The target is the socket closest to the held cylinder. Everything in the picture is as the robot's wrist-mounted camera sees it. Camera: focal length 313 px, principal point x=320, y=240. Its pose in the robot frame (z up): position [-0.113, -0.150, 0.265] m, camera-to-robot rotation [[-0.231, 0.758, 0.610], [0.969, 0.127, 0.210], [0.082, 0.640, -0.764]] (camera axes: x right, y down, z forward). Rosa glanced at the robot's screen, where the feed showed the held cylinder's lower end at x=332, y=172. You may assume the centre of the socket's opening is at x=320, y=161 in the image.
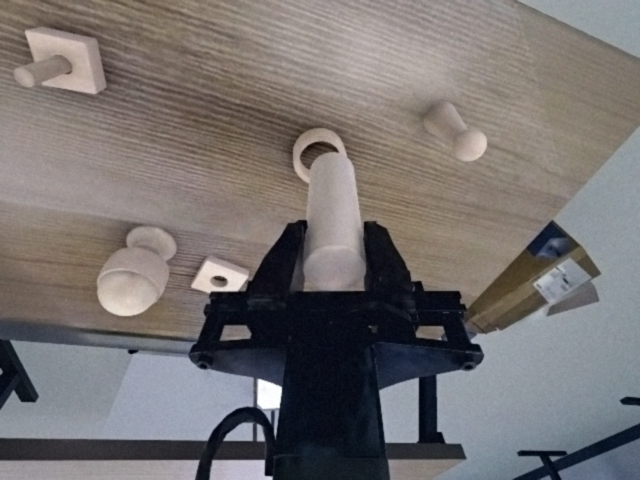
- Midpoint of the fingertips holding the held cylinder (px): x=334, y=241
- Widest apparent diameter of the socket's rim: 42 px
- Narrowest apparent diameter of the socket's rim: 38 px
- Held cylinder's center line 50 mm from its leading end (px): x=333, y=217
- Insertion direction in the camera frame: [-0.08, -0.64, 0.76]
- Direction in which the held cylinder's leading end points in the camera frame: [0.02, -0.66, 0.76]
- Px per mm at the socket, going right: 1.3
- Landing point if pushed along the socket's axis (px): x=327, y=153

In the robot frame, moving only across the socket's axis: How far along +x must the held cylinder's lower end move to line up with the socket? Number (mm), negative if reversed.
7.8

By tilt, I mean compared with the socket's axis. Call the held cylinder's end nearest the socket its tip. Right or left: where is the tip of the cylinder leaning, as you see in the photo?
right

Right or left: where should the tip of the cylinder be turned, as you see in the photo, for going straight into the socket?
left

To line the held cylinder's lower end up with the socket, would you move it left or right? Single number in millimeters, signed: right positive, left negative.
-6.6

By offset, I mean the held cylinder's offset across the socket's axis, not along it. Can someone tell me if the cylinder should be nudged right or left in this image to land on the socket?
It should be nudged left.

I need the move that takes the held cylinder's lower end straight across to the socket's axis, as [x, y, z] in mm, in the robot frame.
[7.8, -3.6, 0.0]

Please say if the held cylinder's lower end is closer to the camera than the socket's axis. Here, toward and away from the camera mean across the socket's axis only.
Yes

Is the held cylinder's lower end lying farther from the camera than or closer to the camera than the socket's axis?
Closer

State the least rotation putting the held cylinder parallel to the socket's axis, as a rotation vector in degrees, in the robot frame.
[-5, -2, 0]
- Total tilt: 6 degrees
